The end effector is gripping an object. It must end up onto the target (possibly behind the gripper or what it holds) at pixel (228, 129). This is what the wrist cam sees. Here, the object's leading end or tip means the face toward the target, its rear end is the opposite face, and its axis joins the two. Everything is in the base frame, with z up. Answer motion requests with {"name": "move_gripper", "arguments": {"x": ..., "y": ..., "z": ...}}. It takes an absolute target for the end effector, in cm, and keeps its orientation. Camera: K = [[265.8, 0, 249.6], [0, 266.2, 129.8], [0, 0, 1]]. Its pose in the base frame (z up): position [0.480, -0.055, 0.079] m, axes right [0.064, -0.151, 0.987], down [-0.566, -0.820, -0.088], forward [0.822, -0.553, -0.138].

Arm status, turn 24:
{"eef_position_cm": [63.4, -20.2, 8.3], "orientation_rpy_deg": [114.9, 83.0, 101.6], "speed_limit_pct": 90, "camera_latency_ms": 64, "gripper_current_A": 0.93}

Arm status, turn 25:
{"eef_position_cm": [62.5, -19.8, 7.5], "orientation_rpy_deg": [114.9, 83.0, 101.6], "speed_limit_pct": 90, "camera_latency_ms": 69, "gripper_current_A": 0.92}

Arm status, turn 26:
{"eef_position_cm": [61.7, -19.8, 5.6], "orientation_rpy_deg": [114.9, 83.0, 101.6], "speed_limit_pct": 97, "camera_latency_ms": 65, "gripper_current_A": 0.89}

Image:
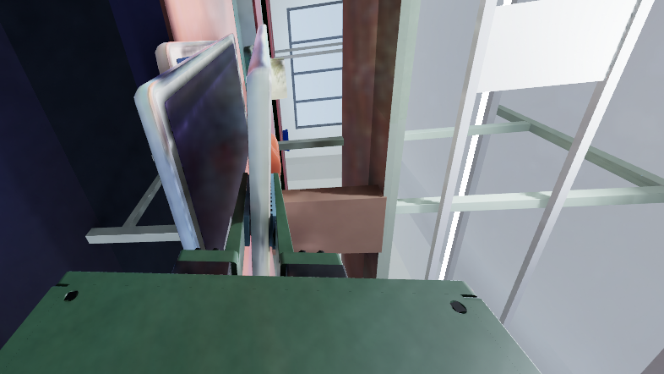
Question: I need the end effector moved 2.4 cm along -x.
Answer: {"name": "move_gripper", "arguments": {"x": 59.3, "y": -19.8, "z": 5.6}}
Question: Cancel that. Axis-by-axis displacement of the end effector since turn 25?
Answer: [-0.8, 0.0, -1.9]
